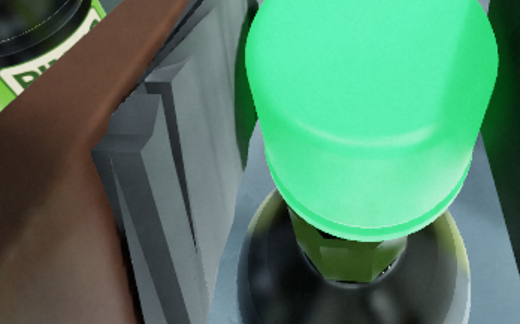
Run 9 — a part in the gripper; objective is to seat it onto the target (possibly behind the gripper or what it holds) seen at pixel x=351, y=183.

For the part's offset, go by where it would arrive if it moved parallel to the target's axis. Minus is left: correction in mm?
-2.8 mm

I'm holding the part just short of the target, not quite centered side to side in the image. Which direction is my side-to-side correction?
Leftward.

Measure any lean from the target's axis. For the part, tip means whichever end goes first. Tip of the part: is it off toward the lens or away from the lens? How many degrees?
Away from the lens, 2°

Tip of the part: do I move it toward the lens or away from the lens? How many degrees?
Toward the lens, 2°

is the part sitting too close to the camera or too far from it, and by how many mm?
too close to the camera, 3.2 mm

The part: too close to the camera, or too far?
Too close
